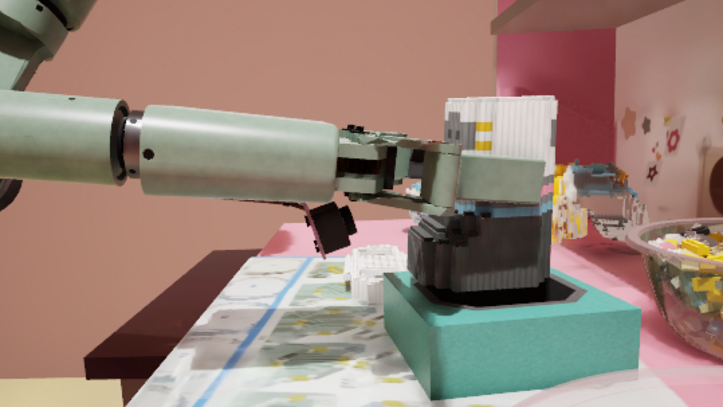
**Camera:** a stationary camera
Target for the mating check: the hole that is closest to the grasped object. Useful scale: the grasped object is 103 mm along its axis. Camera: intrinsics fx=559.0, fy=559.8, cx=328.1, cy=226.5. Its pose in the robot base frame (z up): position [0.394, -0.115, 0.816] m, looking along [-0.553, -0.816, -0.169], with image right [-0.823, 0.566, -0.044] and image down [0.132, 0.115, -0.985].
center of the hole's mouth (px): (496, 287)
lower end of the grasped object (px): (475, 272)
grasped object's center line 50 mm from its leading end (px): (478, 191)
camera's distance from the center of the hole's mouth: 34.9 cm
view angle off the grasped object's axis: 73 deg
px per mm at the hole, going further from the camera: 0.5
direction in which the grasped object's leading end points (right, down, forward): [0.02, 0.97, 0.22]
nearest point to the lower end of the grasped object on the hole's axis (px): (496, 275)
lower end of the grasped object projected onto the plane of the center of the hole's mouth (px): (475, 284)
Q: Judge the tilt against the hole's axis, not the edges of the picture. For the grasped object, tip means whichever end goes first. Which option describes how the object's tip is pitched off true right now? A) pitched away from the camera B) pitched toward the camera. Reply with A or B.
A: A
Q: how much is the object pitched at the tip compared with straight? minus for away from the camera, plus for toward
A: -3°
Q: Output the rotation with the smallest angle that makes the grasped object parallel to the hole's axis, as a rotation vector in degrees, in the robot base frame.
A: [3, -1, 0]
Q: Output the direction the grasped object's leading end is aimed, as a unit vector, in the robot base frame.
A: [-0.01, -0.06, -1.00]
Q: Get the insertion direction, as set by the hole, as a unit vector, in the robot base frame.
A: [0.00, 0.00, -1.00]
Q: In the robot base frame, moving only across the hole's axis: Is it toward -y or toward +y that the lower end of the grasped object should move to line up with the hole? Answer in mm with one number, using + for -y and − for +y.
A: -12.7
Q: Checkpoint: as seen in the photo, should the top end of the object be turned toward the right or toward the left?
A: left
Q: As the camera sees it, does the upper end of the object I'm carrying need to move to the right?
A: No
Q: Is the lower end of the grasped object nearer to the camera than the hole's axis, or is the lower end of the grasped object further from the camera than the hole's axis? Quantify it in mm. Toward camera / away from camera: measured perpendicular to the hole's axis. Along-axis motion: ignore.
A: Can't tell exactly from this view: somewhere between 0.0 mm and 13.0 mm further. I'd look again from closer, or from another side.
